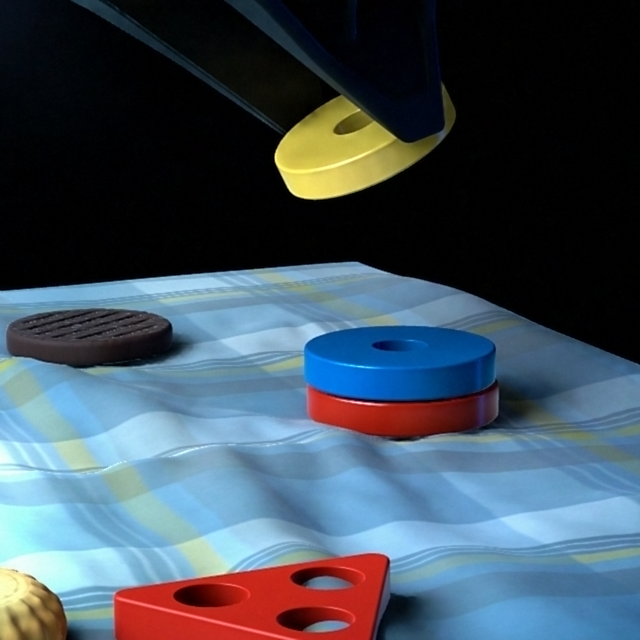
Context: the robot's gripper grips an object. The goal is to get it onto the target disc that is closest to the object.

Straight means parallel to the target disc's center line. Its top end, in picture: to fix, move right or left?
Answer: right

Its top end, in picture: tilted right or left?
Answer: left

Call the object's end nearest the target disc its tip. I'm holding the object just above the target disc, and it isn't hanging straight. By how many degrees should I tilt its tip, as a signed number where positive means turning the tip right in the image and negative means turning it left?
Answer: -23.8°

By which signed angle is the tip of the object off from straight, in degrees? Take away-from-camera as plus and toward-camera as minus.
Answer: +15.1°

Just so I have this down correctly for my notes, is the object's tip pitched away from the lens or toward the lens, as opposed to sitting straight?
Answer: Away

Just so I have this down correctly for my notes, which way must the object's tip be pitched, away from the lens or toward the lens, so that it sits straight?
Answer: Toward

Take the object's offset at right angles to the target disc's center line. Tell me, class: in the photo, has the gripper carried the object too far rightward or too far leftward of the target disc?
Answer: It has carried it too far leftward.

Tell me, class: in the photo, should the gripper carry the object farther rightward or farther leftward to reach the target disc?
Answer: It should carry it farther rightward.

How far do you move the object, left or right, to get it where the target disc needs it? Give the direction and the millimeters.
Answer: 7 mm right

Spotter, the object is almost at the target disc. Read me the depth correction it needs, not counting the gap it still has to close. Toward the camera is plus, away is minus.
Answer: +32 mm

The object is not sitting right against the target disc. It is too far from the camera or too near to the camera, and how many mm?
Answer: Too far from the camera, by 32 mm.
